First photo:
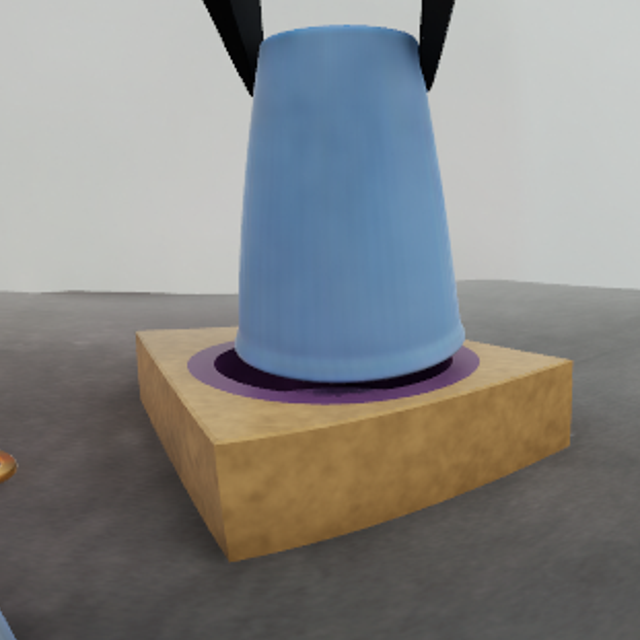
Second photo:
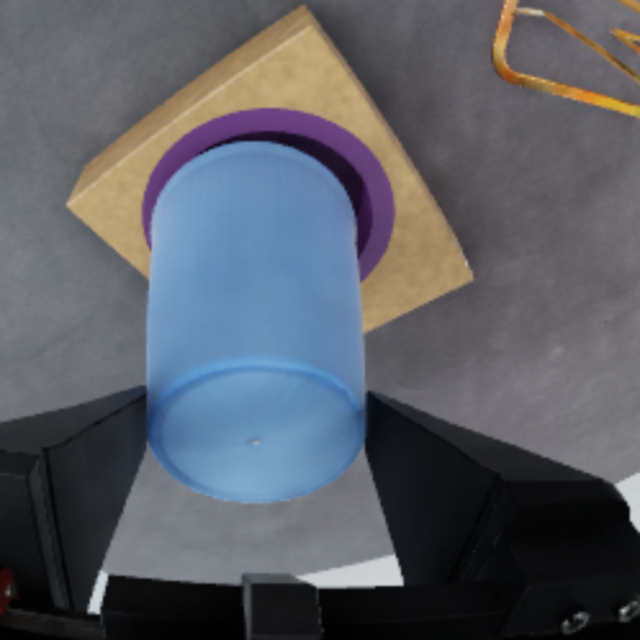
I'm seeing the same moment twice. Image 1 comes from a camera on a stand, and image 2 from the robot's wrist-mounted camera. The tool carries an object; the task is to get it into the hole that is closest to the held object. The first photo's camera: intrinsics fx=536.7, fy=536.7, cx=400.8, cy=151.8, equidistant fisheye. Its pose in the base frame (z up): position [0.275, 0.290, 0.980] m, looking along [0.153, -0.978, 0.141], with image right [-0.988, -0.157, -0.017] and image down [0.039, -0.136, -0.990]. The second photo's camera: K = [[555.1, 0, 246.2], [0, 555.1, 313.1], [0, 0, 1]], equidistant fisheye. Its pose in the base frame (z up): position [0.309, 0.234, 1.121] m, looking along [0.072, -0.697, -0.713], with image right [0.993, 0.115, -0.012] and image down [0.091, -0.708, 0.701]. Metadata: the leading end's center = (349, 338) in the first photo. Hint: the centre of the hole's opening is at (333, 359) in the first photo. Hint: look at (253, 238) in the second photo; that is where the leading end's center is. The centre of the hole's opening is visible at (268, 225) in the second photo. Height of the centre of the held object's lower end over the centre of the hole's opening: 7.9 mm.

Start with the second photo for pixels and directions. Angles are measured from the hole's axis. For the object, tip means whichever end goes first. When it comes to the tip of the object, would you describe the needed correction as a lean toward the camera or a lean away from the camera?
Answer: Toward
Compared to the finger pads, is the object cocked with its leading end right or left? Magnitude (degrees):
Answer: left, 0.7°
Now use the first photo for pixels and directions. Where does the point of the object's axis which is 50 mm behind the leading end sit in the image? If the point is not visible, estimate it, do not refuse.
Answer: (343, 203)
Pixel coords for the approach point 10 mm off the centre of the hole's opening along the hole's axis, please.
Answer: (332, 333)
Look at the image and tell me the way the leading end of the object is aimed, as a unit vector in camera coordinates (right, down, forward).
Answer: [0.03, 1.00, 0.00]
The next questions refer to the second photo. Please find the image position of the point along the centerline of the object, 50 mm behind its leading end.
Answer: (254, 310)
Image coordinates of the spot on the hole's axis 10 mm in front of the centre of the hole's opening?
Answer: (269, 239)
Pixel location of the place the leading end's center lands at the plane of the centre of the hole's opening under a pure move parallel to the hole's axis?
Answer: (253, 226)
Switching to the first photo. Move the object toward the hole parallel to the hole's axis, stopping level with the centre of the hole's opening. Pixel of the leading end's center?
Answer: (350, 359)
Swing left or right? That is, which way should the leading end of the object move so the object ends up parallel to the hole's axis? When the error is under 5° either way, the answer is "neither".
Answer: neither
